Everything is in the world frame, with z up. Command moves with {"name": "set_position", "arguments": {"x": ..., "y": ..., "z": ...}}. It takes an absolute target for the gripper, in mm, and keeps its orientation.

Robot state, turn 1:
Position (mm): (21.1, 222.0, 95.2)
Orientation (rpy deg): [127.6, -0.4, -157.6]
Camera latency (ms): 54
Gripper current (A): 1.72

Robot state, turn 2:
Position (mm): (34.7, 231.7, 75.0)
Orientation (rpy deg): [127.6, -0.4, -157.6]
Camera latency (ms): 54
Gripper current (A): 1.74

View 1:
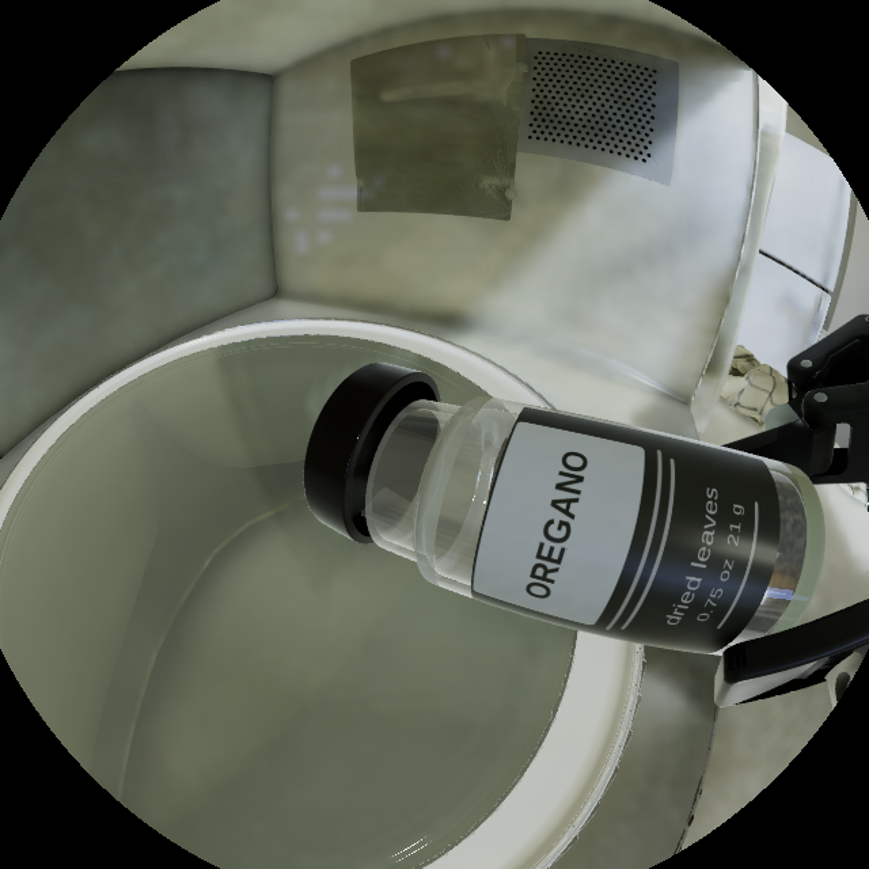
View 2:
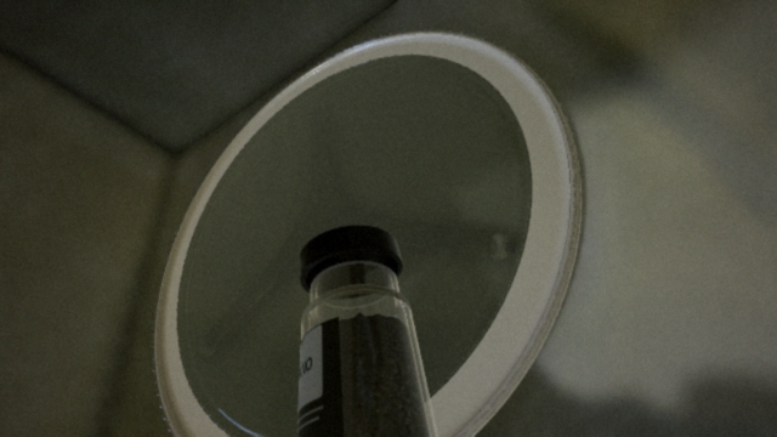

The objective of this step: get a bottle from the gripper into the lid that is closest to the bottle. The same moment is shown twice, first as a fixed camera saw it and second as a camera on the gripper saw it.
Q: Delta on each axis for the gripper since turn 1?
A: (13.6, 9.7, -20.2)
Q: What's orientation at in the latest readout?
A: [127.6, -0.4, -157.6]
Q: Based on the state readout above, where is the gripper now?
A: (34.7, 231.7, 75.0)
